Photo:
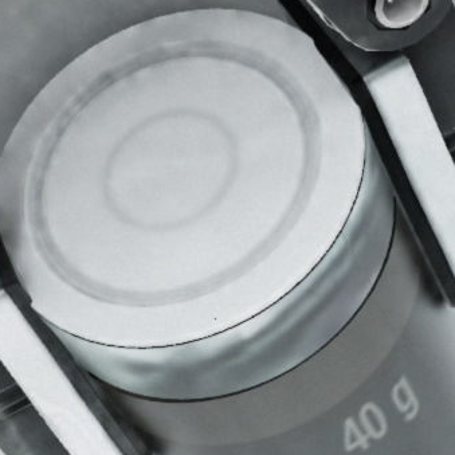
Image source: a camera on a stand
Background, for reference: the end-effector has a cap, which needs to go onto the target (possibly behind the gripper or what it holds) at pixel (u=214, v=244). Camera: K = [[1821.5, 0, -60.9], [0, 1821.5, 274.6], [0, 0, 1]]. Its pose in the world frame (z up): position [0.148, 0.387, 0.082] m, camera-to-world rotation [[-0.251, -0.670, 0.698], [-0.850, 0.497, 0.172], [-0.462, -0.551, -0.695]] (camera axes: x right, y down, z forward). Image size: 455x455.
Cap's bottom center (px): [207, 230]
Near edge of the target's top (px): [294, 369]
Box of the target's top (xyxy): [49, 99, 395, 403]
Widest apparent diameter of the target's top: 367 px
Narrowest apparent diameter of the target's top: 275 px
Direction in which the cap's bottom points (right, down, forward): [0.42, 0.48, 0.77]
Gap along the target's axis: 3 mm
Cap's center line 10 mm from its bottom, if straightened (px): [173, 176]
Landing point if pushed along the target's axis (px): [217, 245]

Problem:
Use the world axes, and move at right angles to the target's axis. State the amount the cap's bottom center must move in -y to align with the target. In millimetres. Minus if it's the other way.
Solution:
0

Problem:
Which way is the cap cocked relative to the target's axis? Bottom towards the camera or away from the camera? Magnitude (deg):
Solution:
6° away

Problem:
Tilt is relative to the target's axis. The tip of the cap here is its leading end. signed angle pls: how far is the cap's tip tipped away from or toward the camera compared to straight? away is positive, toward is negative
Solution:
+6°

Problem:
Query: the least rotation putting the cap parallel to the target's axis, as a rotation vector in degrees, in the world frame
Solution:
[0, 6, 0]

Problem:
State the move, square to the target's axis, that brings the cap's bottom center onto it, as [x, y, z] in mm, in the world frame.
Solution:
[0.3, 0.2, 0.0]

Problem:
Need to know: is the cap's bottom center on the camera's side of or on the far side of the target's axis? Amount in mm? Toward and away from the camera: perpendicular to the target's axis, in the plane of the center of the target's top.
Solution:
0 mm
